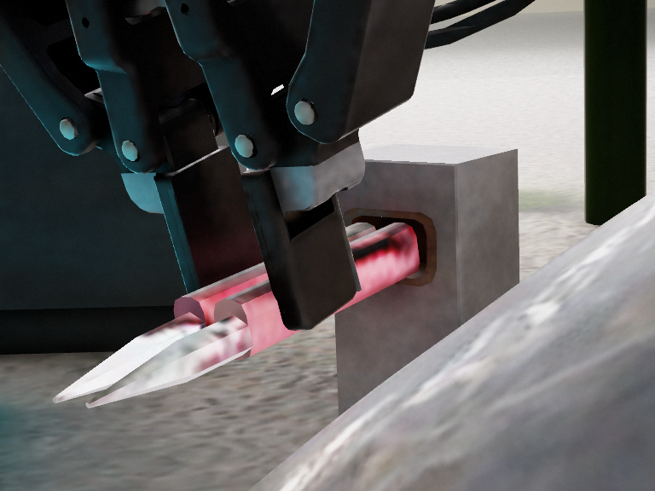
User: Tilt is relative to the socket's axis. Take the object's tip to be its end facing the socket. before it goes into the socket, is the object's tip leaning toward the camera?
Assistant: yes
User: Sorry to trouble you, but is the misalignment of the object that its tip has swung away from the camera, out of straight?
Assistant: No
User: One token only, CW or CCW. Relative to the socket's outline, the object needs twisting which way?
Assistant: CW
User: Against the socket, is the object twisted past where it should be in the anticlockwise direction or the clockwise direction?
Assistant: anticlockwise
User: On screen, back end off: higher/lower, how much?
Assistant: Lower, 4.7°
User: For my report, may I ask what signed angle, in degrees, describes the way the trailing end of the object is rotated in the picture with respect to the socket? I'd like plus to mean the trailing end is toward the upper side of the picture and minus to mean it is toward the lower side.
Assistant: -4.7°
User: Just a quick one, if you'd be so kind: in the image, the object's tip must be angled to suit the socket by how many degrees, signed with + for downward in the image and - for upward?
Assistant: +4.7°
